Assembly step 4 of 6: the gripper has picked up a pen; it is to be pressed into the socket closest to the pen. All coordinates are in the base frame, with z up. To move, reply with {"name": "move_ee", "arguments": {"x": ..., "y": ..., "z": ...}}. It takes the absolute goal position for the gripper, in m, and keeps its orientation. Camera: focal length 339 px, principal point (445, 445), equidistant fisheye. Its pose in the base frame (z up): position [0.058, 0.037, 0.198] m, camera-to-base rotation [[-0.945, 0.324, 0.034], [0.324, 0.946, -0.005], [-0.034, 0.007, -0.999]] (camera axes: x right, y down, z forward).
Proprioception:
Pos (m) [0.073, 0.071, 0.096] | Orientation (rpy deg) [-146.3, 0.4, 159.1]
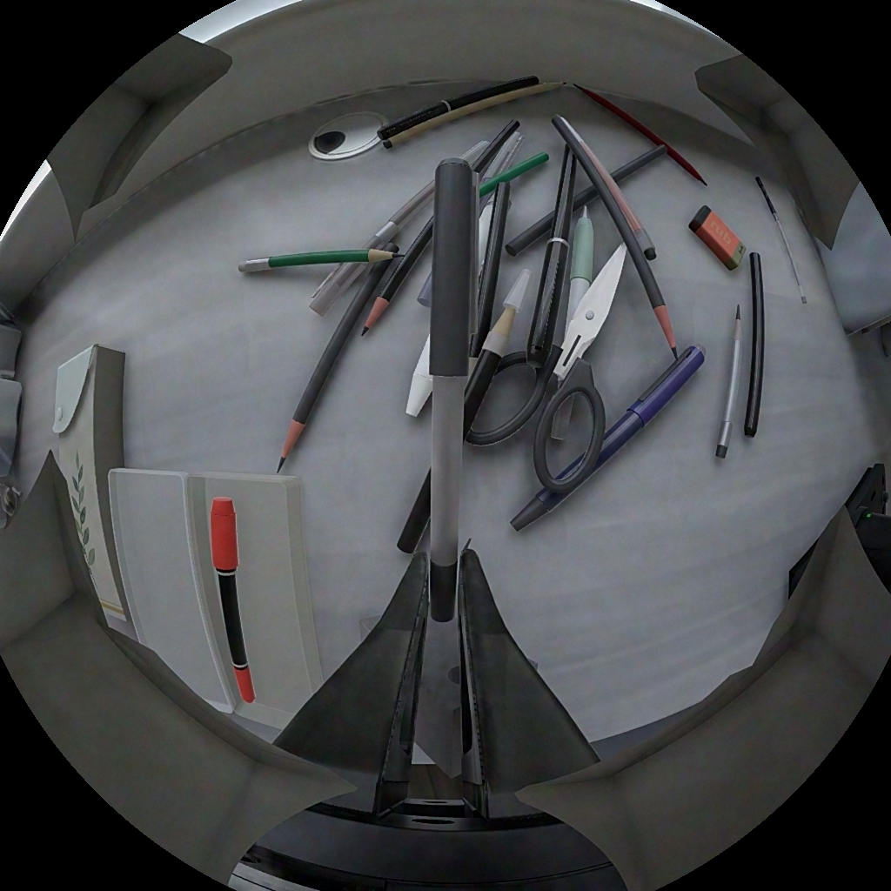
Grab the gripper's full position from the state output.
[0.073, 0.071, 0.096]
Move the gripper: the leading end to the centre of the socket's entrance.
{"name": "move_ee", "arguments": {"x": 0.072, "y": 0.093, "z": 0.104}}
